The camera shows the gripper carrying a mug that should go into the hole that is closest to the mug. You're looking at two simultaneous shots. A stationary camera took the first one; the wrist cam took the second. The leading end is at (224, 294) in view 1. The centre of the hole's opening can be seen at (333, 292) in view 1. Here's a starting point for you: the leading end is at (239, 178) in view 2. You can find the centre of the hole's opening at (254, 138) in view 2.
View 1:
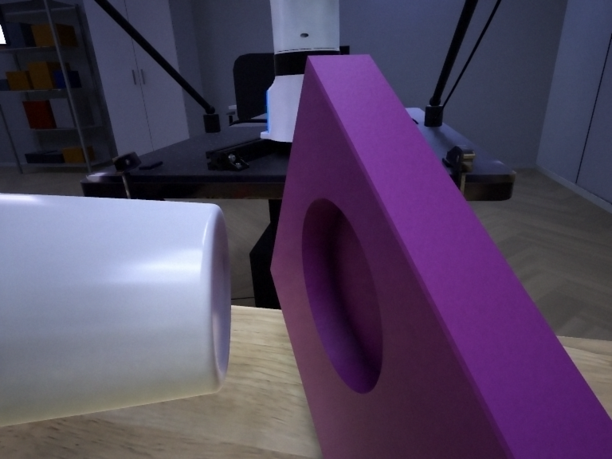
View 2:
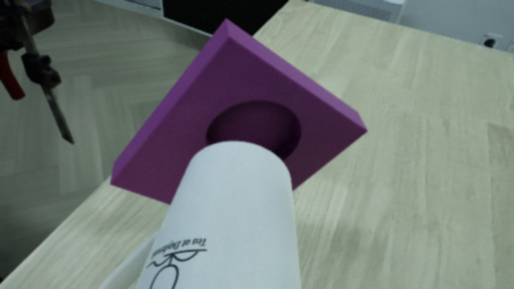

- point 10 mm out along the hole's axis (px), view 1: (308, 298)
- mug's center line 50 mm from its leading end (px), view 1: (85, 300)
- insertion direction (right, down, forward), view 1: [0.94, -0.16, 0.30]
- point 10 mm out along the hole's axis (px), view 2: (255, 148)
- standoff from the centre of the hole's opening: 38.4 mm
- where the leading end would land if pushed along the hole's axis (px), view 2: (234, 139)
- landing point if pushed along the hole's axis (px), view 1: (318, 274)

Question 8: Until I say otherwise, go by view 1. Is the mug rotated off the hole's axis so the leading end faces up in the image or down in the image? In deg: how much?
down, 10°

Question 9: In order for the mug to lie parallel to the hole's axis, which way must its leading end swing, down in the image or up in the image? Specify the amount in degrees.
up, 10°

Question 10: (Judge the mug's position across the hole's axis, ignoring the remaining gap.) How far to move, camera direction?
12.1 mm toward the camera.

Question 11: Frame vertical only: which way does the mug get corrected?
Toward the bottom

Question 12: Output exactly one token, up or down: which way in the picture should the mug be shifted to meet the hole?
down

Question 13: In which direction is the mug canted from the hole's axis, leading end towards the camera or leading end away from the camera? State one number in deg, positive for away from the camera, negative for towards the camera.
-10

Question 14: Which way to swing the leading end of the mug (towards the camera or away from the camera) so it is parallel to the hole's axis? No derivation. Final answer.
away

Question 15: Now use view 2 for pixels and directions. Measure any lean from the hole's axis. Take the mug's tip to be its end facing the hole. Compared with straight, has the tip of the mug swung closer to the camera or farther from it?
farther
